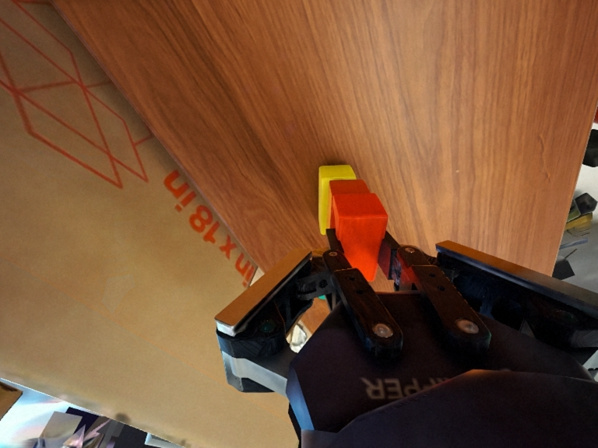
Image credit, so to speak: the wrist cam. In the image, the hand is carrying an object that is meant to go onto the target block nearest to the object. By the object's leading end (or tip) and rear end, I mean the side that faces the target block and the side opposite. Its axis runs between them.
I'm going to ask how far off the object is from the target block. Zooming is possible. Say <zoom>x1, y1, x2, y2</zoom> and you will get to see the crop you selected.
<zoom>310, 130, 450, 270</zoom>
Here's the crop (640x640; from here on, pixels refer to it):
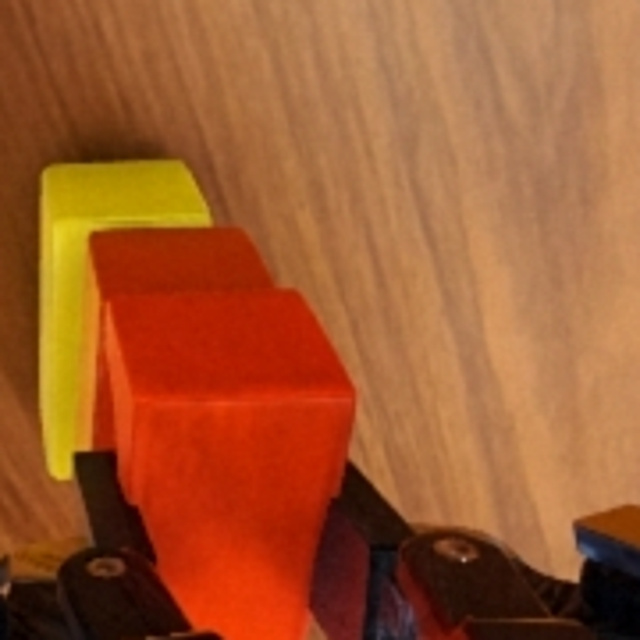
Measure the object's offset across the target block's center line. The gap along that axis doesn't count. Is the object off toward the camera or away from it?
toward
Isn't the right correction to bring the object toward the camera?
No
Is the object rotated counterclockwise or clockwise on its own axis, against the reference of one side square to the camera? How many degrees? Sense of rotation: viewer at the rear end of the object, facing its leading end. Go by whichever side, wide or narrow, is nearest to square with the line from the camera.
clockwise, 17 degrees
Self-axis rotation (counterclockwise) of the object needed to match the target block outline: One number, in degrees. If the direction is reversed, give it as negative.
-1
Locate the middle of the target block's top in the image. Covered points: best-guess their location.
(174,450)
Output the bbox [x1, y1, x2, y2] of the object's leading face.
[94, 283, 300, 575]
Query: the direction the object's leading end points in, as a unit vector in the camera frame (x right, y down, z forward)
[0.00, -0.59, 0.81]
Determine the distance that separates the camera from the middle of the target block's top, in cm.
18.4 cm
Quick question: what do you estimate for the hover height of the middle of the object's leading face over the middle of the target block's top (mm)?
4 mm
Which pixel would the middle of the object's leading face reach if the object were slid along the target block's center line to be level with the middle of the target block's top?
(182,432)
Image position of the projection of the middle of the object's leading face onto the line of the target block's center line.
(177,463)
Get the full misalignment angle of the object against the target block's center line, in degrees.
1 degree
